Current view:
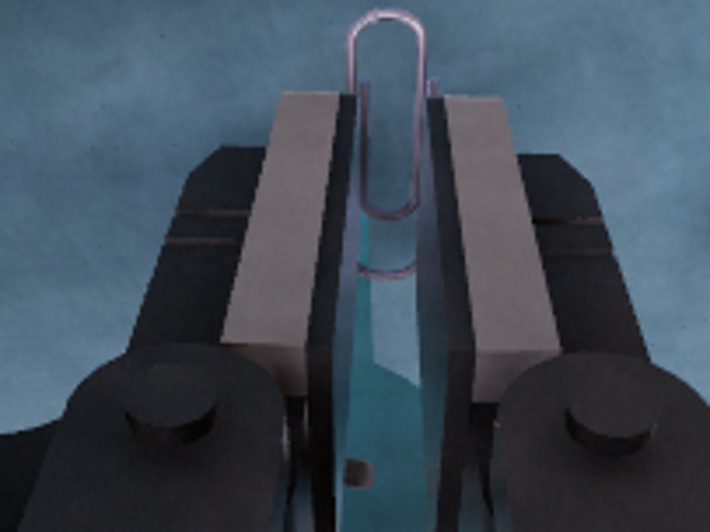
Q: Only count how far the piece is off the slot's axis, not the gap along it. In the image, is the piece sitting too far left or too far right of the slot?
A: Right
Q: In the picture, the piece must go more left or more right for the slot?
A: More left
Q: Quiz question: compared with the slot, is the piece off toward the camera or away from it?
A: Away from it
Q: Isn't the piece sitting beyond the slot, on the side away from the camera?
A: Yes
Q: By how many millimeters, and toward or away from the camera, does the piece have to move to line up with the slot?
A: 5.8 mm toward the camera.
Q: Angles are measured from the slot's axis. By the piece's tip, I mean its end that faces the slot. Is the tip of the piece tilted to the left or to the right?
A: The tip is tilted to the right.
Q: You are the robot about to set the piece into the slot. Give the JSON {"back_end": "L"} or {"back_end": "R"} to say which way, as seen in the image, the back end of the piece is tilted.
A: {"back_end": "L"}
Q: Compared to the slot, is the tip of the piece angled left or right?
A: Right.
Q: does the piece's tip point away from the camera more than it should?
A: no
